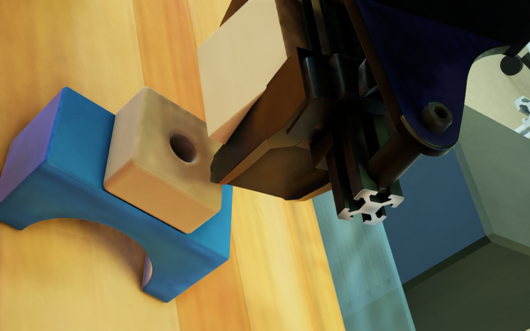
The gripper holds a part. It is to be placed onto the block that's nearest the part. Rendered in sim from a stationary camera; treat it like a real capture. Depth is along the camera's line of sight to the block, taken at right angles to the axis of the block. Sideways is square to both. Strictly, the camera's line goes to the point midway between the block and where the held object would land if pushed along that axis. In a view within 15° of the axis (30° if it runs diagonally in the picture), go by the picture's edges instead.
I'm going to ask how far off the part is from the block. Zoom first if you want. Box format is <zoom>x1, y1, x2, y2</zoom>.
<zoom>60, 10, 350, 300</zoom>
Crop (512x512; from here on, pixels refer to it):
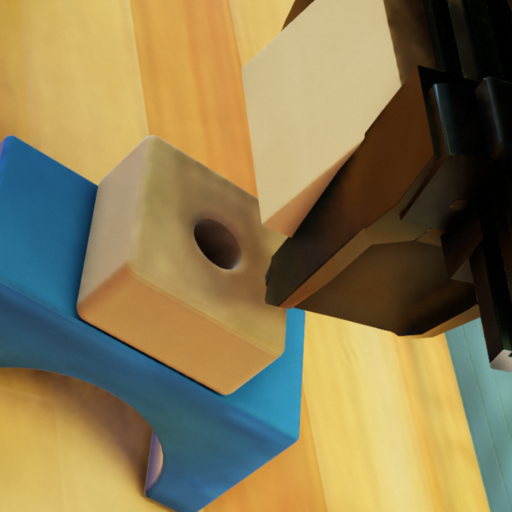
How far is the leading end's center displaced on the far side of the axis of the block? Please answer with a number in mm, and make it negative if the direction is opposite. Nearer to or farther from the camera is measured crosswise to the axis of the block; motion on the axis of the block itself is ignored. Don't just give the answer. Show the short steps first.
Leading end at (325, 179), block at (217, 240)
Gap along the axis ≈ 20.3 mm
Pushed straight on, it lands at (239, 251)
Its miss has a component of 9.9 px to the far side
Scale that way ≈ 3.84 px/mm
Offset = 9.9 / 3.84 = 2.6 mm
Final answer: 2.6
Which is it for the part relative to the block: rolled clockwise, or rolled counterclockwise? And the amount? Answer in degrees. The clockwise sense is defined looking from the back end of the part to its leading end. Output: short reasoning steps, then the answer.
Across its leading end, its midline runs from (250, 143) to (396, 212)
Matched to the block, that would run from (249, 129) to (397, 226)
So it's rolled about 11° counterclockwise
Final answer: counterclockwise, 11°
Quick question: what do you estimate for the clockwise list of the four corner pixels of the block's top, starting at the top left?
(149, 126), (295, 217), (288, 358), (127, 267)
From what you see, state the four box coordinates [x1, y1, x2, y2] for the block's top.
[127, 126, 295, 358]
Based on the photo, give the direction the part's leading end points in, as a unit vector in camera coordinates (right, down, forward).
[-0.67, 0.51, 0.54]
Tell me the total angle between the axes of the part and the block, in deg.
0°
